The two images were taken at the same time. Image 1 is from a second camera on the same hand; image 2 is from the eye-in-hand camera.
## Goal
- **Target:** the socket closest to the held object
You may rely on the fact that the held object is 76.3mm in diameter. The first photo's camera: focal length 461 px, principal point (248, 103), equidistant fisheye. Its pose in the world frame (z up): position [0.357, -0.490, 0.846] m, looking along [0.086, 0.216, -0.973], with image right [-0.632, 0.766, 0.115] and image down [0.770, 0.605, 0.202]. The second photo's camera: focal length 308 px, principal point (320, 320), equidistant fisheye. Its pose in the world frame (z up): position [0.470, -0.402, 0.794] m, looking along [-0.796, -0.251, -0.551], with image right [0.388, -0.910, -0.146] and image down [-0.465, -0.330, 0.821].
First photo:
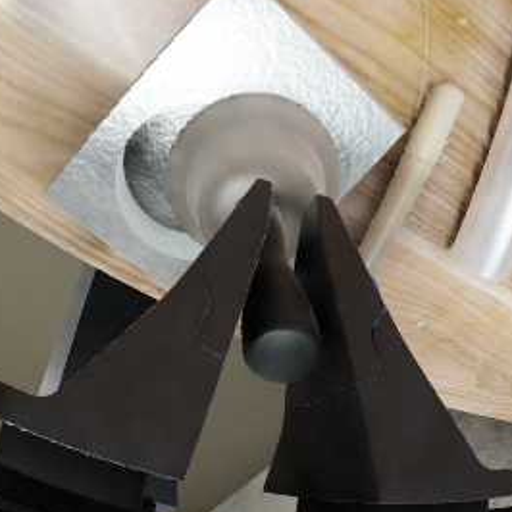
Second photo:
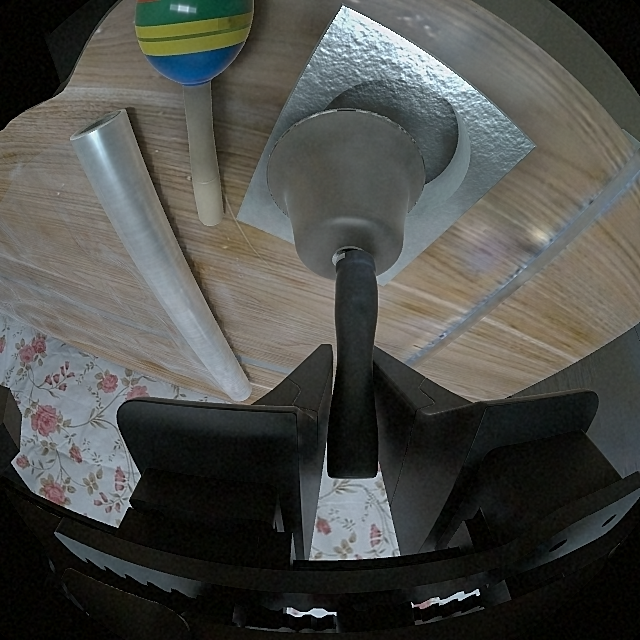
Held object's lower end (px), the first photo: (254, 180)
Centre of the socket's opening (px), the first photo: (200, 187)
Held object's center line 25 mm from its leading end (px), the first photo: (256, 196)
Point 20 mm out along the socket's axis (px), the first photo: (200, 205)
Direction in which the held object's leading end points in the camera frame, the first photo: [-0.03, -0.08, 1.00]
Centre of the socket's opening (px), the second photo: (391, 155)
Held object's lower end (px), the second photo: (346, 179)
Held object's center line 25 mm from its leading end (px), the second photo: (348, 213)
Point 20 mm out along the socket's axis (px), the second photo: (393, 174)
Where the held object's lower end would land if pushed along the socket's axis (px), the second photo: (347, 171)
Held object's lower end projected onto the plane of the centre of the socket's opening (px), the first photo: (251, 173)
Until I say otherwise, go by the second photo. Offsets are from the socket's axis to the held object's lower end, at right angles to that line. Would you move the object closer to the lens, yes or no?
Yes
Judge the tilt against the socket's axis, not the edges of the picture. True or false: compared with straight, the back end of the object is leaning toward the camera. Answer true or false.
false
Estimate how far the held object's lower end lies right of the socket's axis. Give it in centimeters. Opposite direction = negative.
-2.1
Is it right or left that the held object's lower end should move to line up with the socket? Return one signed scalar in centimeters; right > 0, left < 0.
2.1
